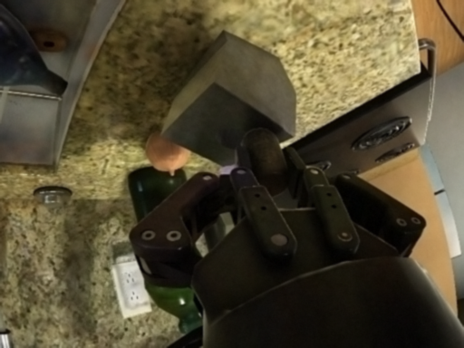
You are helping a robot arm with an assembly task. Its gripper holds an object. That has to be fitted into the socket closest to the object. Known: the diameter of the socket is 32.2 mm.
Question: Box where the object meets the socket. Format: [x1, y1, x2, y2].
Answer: [180, 90, 320, 230]
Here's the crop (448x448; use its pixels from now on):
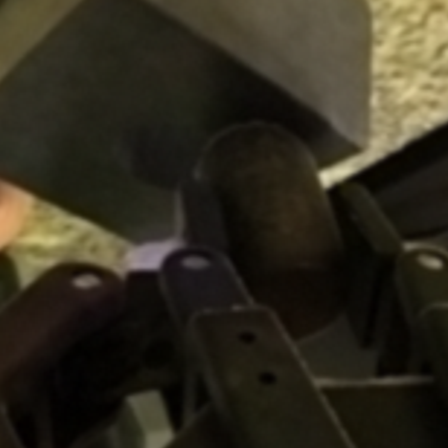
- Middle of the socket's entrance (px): (173, 158)
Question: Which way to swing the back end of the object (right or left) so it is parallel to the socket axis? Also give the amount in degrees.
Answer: Left, 11.9°
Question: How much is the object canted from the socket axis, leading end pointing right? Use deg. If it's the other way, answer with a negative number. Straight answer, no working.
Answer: -11.9
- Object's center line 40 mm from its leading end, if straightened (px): (231, 311)
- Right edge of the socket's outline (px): (235, 169)
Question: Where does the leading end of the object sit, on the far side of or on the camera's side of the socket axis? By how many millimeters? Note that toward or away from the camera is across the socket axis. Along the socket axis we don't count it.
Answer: Camera's side, 10 mm
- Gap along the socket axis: 4 mm
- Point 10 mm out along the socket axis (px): (167, 190)
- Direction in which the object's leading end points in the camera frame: [-0.06, -0.72, 0.69]
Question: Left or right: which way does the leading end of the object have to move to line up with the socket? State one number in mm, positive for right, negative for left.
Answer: -20
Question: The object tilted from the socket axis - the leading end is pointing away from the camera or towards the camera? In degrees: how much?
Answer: Away, 19.9°
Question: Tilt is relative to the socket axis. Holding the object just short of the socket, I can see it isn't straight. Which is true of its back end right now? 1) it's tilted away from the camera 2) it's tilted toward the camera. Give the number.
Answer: 2
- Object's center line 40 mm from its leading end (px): (279, 281)
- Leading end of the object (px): (252, 164)
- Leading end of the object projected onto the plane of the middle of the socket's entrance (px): (253, 150)
